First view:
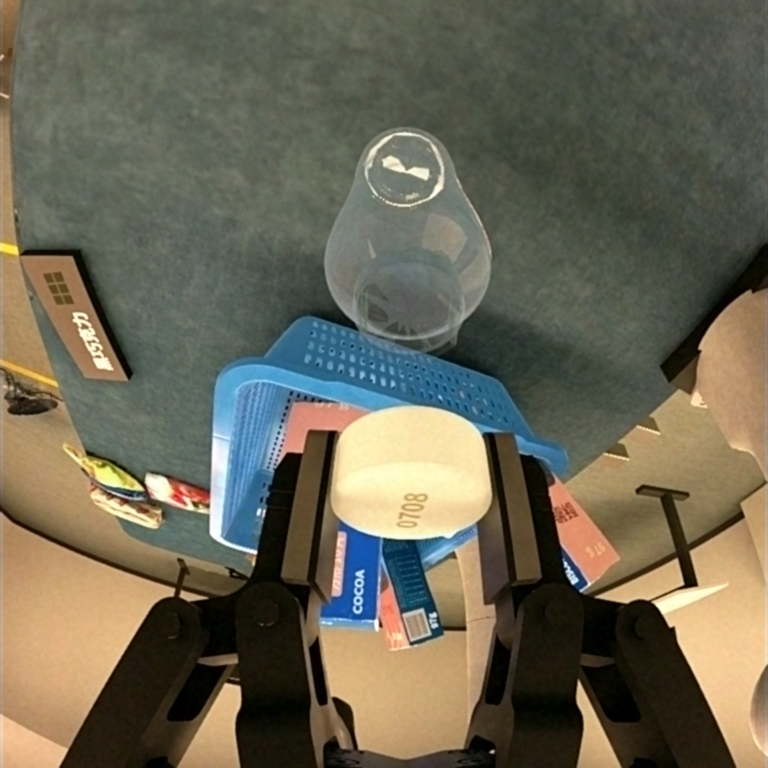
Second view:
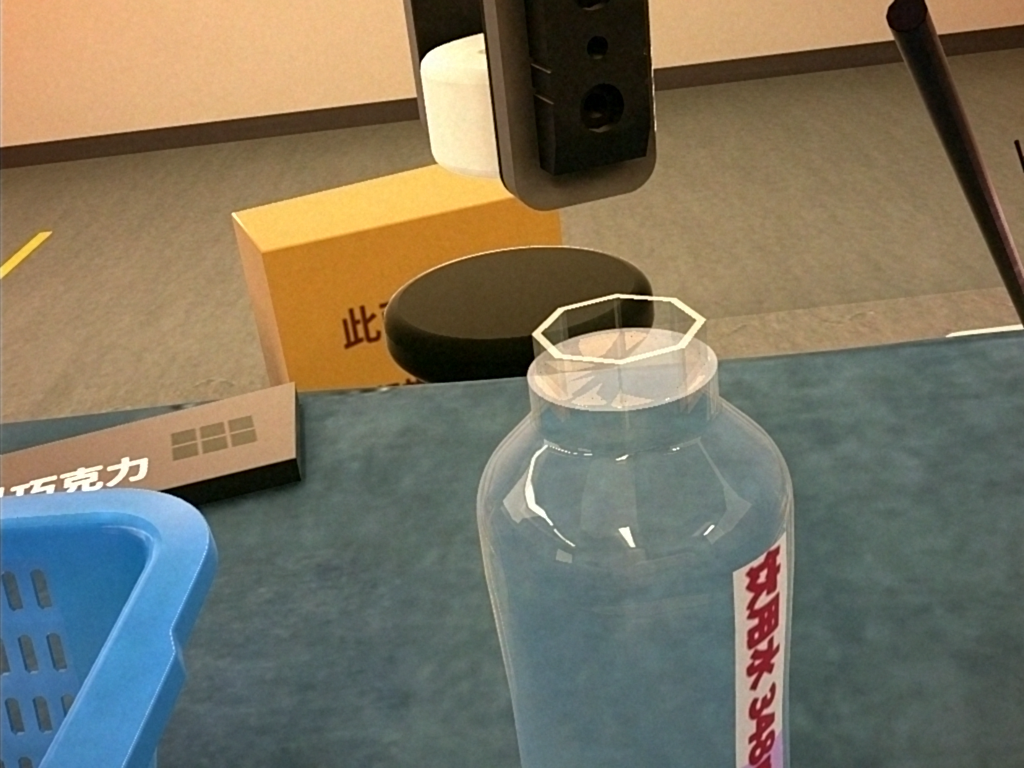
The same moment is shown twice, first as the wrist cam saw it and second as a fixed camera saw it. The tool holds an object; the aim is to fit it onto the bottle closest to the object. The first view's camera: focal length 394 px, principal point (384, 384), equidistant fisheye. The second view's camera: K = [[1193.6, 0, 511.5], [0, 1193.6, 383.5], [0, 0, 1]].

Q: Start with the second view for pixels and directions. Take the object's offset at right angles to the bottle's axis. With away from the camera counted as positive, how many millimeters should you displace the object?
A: 4 mm
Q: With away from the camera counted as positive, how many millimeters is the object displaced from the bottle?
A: -4 mm
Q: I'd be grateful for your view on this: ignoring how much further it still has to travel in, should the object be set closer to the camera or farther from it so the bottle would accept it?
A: farther
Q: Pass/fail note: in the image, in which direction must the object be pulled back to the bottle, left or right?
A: Right
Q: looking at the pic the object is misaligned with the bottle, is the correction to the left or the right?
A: to the right
